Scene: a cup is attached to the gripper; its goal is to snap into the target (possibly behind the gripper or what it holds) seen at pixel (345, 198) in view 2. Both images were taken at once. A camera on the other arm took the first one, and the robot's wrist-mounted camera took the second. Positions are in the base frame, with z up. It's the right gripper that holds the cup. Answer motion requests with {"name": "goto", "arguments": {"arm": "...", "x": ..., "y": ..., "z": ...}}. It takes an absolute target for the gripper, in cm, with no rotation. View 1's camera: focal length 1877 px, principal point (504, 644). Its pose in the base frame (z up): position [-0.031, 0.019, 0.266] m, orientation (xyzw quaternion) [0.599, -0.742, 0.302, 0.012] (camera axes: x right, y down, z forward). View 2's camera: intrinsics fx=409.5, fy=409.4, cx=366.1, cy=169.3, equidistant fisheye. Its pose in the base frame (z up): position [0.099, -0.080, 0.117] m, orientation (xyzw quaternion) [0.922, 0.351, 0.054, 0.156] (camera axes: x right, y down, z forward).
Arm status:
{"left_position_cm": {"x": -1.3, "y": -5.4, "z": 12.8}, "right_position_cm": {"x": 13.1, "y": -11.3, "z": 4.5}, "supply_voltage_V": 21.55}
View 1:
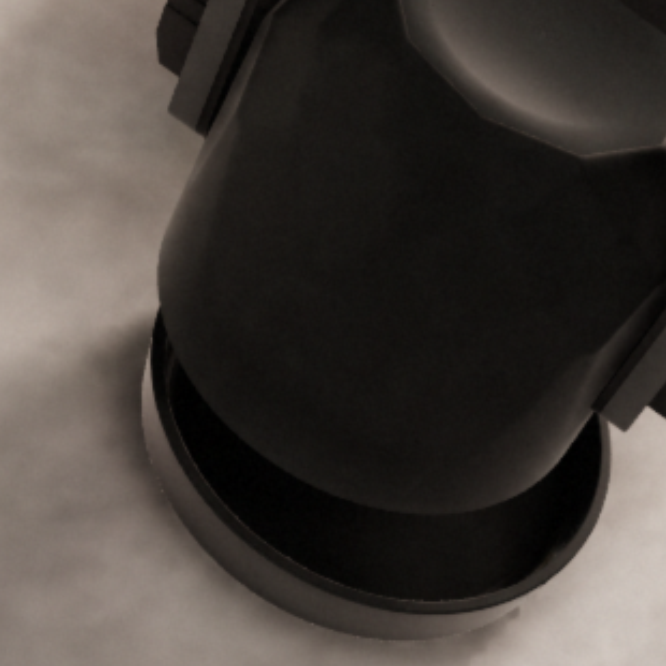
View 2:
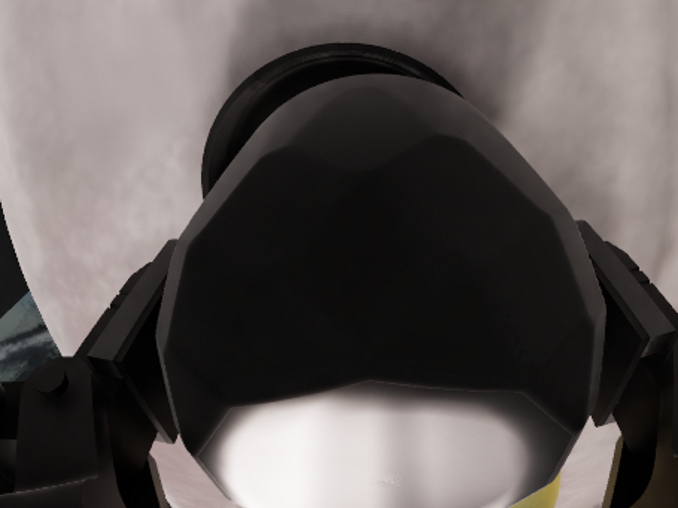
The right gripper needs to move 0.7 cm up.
{"name": "goto", "arguments": {"arm": "right", "x": 13.1, "y": -11.3, "z": 5.2}}
